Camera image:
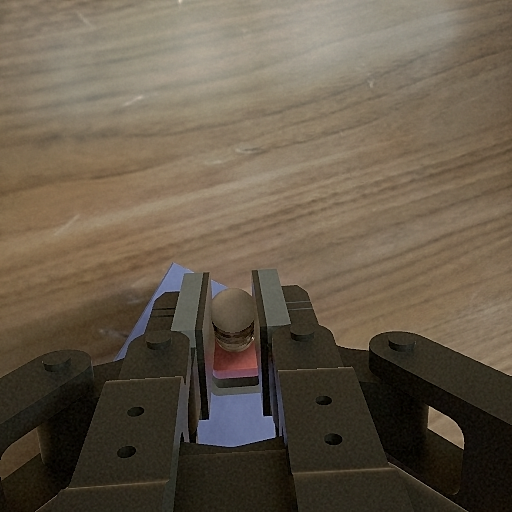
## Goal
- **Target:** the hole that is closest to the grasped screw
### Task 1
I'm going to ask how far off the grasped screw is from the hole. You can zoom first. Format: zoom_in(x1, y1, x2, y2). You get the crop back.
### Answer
zoom_in(190, 280, 350, 440)
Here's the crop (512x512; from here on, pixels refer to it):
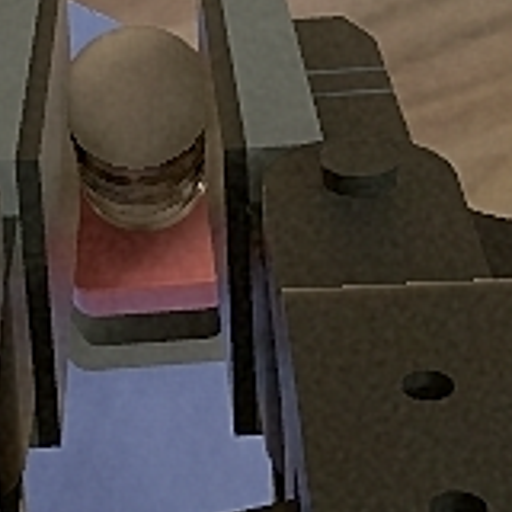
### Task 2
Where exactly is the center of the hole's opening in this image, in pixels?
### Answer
(147, 233)
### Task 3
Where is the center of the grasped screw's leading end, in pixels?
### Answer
(145, 201)
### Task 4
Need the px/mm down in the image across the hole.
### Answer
9.2
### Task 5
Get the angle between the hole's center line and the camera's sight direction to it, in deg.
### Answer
15°
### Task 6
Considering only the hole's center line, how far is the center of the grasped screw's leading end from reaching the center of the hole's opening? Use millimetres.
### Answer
Unclear when looking along the axis: about 3 to 24 mm. A look from the side would help.
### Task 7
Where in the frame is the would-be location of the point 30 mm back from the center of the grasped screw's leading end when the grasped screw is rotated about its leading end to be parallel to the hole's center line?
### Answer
(133, 100)
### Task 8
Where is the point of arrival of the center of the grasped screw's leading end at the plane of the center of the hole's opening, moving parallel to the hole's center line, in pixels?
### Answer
(151, 250)
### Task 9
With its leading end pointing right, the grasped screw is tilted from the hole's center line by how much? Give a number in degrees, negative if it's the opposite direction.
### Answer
-1
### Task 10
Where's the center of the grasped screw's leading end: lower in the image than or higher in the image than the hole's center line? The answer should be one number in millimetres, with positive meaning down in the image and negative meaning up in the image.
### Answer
1.9
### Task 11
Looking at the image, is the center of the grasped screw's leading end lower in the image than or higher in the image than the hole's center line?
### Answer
lower
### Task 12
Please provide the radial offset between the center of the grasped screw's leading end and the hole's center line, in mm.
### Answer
1.9 mm
